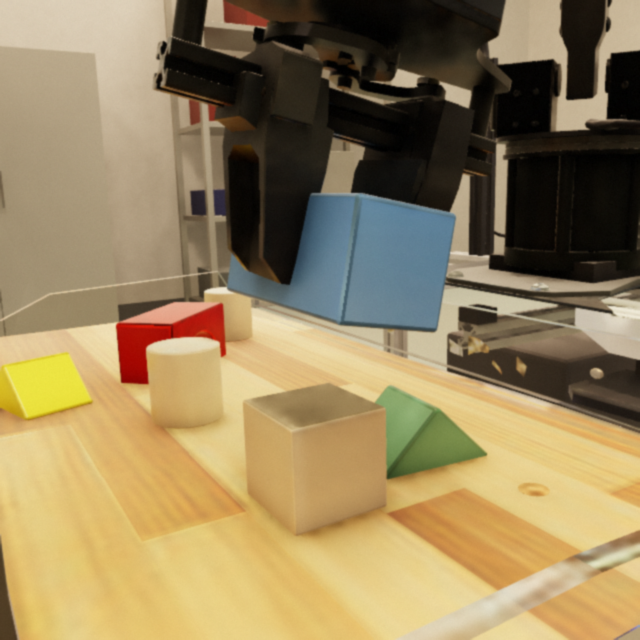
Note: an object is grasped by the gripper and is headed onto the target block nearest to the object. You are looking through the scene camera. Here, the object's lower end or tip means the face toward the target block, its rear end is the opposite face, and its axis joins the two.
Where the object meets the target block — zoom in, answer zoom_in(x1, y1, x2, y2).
zoom_in(140, 150, 490, 500)
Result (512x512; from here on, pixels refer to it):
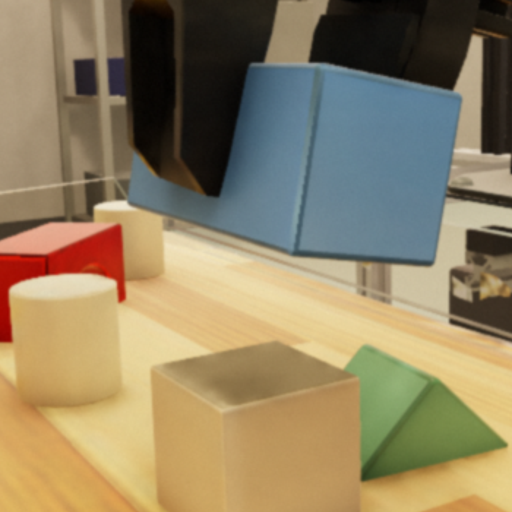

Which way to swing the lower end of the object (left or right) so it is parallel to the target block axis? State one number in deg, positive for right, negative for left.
10

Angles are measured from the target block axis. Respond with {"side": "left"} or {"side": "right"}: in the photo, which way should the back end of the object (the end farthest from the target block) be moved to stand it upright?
{"side": "left"}

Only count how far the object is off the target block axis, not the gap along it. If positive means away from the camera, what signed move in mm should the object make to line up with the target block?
+3.1 mm

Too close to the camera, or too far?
Too close.

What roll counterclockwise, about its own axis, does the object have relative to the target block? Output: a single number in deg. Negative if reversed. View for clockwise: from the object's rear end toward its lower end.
1

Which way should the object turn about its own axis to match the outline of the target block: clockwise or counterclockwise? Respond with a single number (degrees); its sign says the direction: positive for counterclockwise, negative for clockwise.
-1

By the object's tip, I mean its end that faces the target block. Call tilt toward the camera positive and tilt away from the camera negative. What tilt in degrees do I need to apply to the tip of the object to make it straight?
-5°

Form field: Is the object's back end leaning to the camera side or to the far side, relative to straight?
The back end leans 5° to the far side.
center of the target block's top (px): (251, 370)
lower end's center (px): (264, 234)
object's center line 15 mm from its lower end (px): (276, 151)
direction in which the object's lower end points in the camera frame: [-0.14, 0.98, 0.10]
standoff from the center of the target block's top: 26.7 mm
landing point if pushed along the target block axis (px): (268, 375)
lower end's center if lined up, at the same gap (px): (247, 231)
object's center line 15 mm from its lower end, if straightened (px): (262, 151)
